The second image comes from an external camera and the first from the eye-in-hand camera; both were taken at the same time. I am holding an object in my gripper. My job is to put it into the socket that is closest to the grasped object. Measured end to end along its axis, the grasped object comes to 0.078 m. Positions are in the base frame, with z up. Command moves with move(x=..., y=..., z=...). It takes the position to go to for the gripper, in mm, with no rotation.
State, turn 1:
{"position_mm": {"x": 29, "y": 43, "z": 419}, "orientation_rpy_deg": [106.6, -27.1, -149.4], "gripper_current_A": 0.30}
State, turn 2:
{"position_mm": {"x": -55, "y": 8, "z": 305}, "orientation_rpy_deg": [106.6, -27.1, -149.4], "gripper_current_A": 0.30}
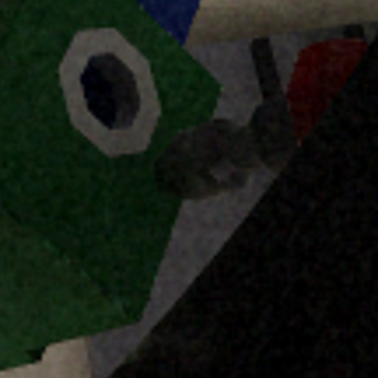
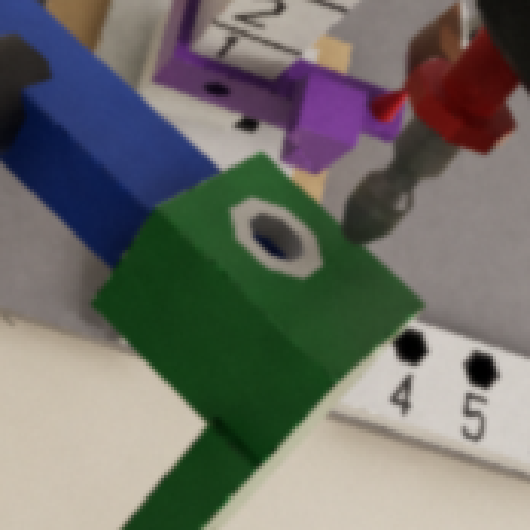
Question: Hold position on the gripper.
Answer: move(x=-55, y=8, z=305)
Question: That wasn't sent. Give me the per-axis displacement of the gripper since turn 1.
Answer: {"x": -84, "y": -35, "z": -114}
